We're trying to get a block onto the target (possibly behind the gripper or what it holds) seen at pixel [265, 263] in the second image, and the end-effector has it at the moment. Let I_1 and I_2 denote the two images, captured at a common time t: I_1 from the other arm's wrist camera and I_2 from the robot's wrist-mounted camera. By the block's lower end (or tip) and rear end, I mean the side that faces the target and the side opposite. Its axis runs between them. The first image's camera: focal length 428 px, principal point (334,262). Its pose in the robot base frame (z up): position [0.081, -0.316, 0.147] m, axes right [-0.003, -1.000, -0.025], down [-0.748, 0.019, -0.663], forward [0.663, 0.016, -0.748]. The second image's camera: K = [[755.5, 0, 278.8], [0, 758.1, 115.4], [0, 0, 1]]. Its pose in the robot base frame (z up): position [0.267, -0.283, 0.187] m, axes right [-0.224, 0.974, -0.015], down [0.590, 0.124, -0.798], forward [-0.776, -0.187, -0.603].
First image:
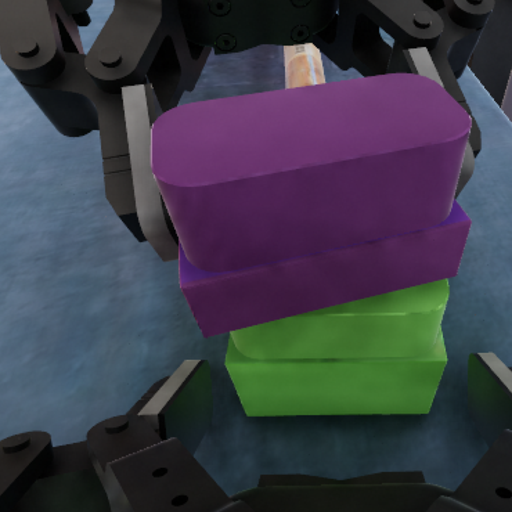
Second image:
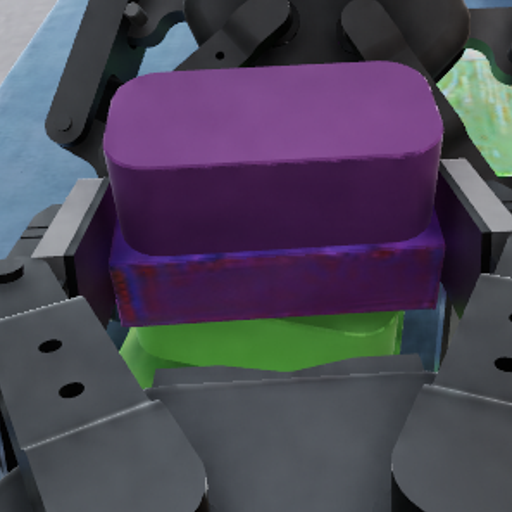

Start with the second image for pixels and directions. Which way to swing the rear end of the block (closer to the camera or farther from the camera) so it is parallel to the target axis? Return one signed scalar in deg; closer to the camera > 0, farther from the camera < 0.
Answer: -1
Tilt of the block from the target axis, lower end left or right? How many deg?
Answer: 1 deg right
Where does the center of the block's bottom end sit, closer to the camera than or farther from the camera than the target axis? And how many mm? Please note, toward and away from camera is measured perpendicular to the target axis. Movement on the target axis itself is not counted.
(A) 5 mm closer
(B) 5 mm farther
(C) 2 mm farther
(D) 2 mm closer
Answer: D
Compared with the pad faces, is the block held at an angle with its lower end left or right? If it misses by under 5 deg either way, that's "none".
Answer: none
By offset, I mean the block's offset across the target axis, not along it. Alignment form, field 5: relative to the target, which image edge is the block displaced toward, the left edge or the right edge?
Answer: Right edge
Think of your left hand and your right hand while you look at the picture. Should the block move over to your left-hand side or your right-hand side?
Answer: It should move over to the left-hand side.
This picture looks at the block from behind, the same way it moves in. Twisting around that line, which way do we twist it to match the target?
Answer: Clockwise.
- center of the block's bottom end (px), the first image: (321,261)
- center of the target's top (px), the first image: (332,270)
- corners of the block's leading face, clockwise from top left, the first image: (195,246), (409,202), (458,278), (203,339)
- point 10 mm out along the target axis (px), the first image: (330,245)
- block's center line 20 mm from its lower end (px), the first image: (317,203)
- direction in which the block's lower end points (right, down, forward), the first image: [0.02, 0.68, 0.73]
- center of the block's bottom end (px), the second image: (276,260)
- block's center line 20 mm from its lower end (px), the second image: (274,193)
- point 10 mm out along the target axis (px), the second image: (264,232)
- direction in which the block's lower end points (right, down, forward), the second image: [0.02, 0.79, 0.62]
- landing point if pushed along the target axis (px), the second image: (277,268)
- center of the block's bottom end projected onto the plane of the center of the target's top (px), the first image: (321,268)
